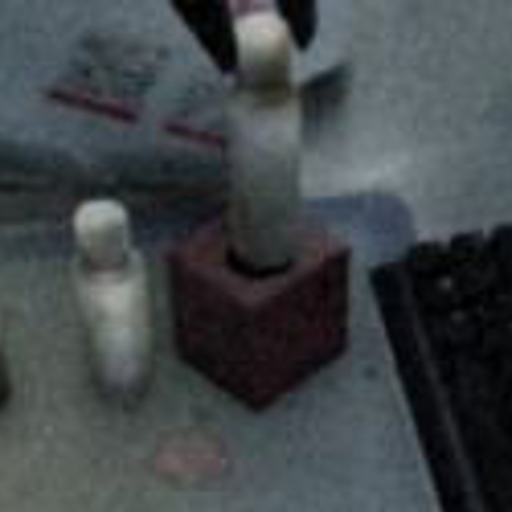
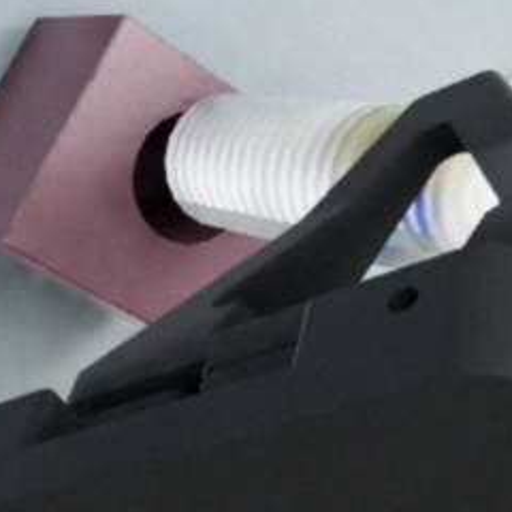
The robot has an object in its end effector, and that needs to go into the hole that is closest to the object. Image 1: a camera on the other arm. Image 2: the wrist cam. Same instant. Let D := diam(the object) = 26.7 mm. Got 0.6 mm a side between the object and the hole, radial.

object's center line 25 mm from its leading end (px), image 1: [265, 186]
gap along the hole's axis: 5.7 mm
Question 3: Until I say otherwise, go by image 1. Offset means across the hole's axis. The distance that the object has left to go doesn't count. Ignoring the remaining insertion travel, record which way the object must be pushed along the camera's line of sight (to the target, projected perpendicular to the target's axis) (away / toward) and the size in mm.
Away, 3.8 mm
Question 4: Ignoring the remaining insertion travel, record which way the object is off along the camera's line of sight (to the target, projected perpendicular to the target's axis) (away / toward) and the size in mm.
Toward, 3.8 mm
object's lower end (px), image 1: [267, 248]
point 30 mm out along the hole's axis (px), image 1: [257, 181]
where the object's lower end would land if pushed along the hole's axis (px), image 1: [268, 262]
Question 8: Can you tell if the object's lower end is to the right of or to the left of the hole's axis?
right
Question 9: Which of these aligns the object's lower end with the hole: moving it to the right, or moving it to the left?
left
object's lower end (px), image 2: [218, 159]
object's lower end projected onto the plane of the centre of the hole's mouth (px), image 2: [204, 157]
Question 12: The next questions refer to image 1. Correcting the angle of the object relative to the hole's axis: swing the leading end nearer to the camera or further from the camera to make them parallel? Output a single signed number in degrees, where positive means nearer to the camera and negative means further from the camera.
1
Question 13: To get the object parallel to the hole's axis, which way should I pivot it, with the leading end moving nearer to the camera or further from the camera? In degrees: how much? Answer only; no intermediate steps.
1° nearer
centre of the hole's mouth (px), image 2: [193, 177]
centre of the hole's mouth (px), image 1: [260, 256]
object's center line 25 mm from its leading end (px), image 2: [286, 169]
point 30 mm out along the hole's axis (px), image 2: [270, 192]
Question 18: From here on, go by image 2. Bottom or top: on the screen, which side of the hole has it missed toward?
top
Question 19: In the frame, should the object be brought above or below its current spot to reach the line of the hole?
Below
